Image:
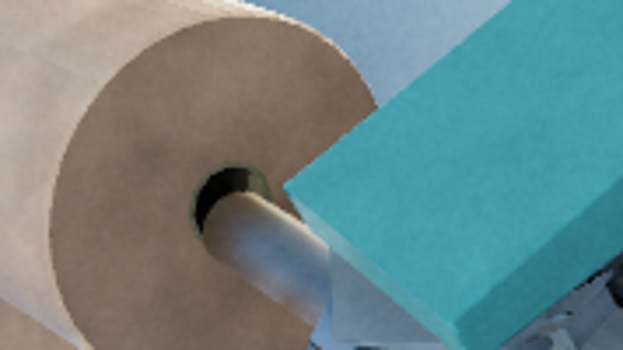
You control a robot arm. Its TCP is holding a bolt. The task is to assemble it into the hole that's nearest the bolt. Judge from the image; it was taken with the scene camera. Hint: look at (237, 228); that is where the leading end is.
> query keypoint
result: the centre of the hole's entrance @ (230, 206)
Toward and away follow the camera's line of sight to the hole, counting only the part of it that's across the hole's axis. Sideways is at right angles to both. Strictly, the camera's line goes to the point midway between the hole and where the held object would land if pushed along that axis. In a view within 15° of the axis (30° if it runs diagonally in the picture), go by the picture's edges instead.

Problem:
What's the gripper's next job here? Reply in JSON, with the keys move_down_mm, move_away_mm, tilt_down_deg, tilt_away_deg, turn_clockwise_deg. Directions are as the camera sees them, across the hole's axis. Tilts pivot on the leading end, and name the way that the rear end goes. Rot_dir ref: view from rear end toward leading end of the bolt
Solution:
{"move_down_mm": -1.3, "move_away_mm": 2.4, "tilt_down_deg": -4, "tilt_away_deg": 2, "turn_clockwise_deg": 0}
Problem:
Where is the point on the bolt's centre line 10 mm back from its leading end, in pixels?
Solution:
(298, 268)
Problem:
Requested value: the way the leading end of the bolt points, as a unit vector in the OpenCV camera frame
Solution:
[-0.60, -0.27, 0.75]
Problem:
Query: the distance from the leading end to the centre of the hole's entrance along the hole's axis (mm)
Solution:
5.8 mm
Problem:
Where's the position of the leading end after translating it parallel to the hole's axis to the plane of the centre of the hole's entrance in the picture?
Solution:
(200, 209)
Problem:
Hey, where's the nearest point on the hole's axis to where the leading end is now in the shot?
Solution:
(268, 223)
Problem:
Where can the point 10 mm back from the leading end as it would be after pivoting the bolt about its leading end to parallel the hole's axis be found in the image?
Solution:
(306, 262)
